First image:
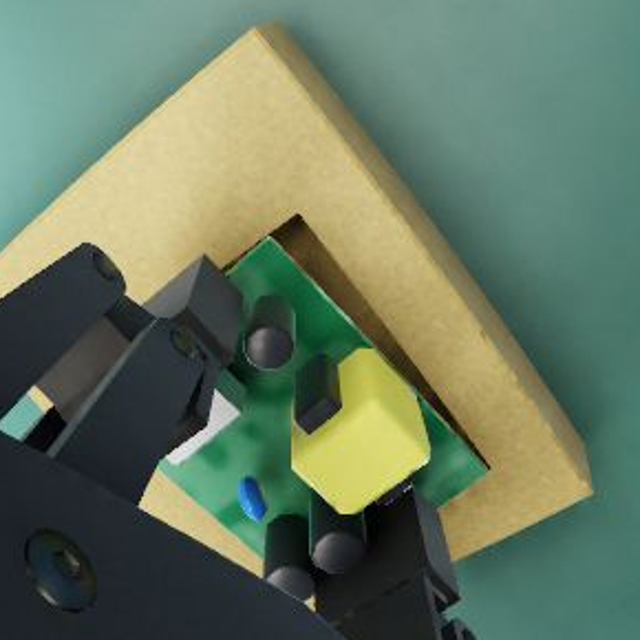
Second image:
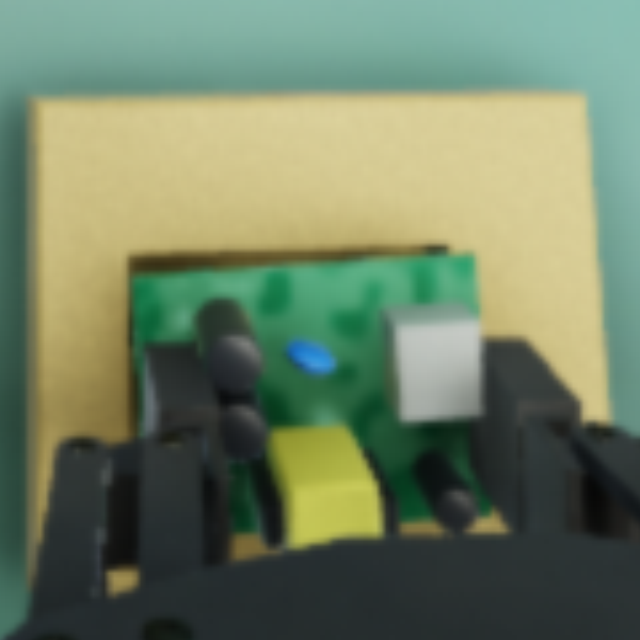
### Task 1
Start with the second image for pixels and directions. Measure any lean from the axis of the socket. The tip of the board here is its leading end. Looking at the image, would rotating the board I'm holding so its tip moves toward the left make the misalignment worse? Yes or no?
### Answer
No
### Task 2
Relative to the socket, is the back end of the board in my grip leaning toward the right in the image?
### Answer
No
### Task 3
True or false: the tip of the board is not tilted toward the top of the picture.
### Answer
False
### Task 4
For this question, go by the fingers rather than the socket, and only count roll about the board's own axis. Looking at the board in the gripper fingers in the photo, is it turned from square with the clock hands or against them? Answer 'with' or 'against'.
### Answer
against
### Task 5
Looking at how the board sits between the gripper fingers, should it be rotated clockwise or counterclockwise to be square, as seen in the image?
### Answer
Clockwise
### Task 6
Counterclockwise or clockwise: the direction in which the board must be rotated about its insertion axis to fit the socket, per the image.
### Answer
clockwise
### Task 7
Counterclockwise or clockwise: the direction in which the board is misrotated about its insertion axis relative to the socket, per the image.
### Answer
counterclockwise
